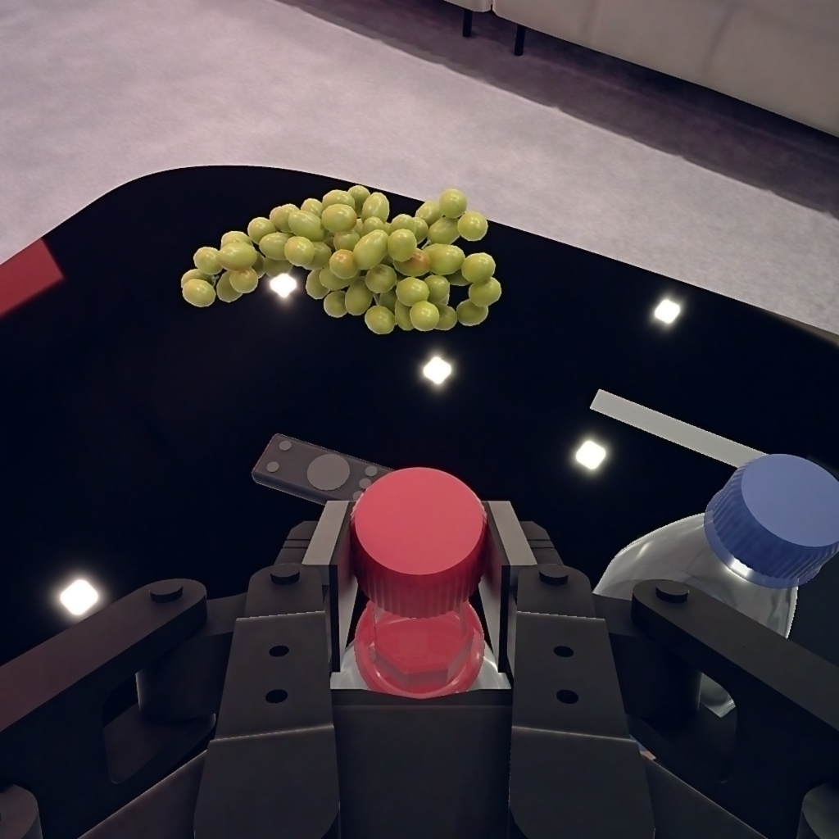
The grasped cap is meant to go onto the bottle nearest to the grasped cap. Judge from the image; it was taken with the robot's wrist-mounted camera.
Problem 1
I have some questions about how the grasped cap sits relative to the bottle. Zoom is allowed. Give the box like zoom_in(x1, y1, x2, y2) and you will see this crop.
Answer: zoom_in(220, 400, 580, 760)
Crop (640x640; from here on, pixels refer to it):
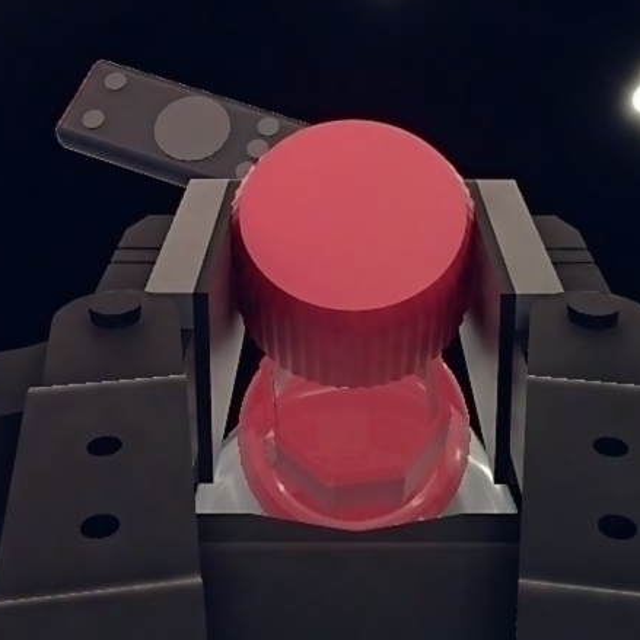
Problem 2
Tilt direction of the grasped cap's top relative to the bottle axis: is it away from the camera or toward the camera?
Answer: away
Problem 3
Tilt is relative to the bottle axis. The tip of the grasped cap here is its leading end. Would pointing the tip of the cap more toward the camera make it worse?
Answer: Yes
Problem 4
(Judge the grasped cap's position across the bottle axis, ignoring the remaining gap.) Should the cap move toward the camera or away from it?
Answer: toward
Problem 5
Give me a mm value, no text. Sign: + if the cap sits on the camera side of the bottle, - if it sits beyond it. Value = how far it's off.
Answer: -13
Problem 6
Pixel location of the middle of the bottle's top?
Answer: x=354, y=388
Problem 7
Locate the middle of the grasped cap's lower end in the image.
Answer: x=352, y=278
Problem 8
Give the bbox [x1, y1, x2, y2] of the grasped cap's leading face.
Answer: [235, 182, 470, 389]
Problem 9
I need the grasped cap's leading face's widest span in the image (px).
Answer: 235 px
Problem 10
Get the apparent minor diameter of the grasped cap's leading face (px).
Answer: 206 px
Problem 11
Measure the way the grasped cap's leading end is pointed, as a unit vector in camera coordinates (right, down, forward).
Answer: [0.00, 0.67, 0.74]
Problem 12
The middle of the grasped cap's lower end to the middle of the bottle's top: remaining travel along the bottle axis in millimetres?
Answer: 5 mm
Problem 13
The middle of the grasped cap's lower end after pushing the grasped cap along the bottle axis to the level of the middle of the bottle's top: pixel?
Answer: x=352, y=295
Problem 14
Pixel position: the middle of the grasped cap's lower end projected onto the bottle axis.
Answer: x=354, y=373
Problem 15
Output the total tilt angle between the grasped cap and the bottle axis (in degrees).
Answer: 6°
